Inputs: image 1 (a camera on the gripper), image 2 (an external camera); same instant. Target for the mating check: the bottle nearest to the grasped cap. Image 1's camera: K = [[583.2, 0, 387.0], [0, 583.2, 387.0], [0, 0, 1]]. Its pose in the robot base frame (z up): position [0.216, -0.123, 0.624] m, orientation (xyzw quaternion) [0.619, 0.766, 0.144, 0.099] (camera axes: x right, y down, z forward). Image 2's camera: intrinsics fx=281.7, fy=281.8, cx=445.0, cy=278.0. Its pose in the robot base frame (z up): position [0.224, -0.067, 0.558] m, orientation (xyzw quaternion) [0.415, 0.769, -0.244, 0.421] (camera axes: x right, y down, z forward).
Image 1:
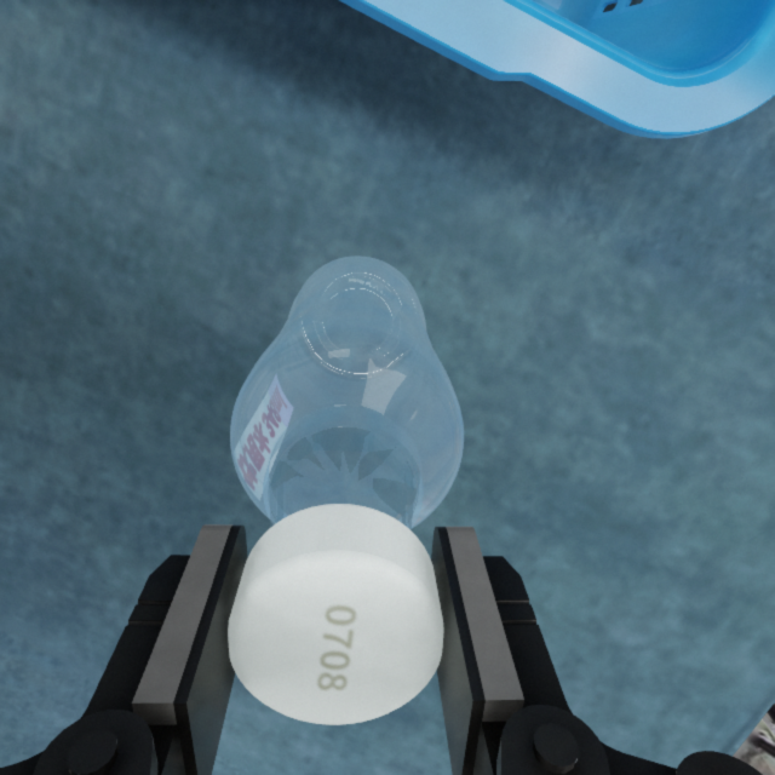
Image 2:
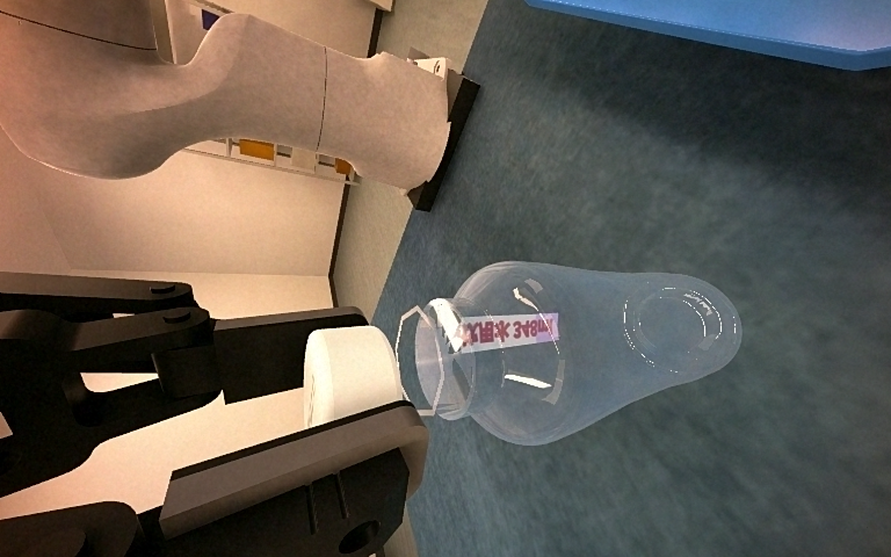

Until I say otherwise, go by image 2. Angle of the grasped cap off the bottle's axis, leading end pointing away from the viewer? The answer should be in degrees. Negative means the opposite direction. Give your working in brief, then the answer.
If it were straight, the grasped cap would be seen about 72° from end-on
It's seen about 72° from end-on
Its rear end leans 72 - 72 = 0°
So: 0

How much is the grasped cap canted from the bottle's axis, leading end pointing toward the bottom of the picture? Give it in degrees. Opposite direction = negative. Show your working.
Leading end at (378, 392)
10 mm back along its center line: (339, 400)
If it were straight, that would be at (339, 400)
The difference has a component of 0.7 px toward the bottom of the picture
At about 4.27 px/mm, that's 0.7 / 4.27 = 0.2 mm
Its rear end leans asin(0.2 / 10) = 1° that way, so its leading end points toward the top of the picture
So: -1

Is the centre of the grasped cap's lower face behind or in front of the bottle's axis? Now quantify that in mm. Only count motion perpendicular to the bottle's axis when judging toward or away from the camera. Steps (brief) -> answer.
Image 2: leading end at (378, 392), bottle at (415, 360)
Image 1: leading end at (339, 582), bottle at (341, 514)
Let g be the gap along the axis, d the offset away from image 2's camera, and s the offset downward in image 2
s ≈ 6.7 mm
In image 2 it looks 10.8 mm out along the axis: 0.91 g + 0.42 d - 0.02 s = 10.8
In image 1 it looks 0.7 mm across the axis (right is positive): -0.7 d + 0.71 s = 0.7
Solving: g = 9.3 mm, d = 5.8 mm
So: 5.8 mm behind

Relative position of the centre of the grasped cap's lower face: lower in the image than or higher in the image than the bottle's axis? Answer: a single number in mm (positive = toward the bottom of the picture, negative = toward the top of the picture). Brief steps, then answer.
Leading end at (378, 392), bottle at (415, 360)
Gap along the axis ≈ 9.4 mm
Pushed straight on, it lands at (410, 386)
Its miss has a component of 24.7 px toward the bottom of the picture
Scale that way ≈ 3.71 px/mm
Offset = 24.7 / 3.71 = 6.7 mm
So: 6.7
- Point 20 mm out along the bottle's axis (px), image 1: (336, 580)
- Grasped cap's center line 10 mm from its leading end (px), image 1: (337, 620)
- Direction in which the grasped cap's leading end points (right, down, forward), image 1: [-0.04, -0.35, 0.94]
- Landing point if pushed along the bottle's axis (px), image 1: (342, 552)
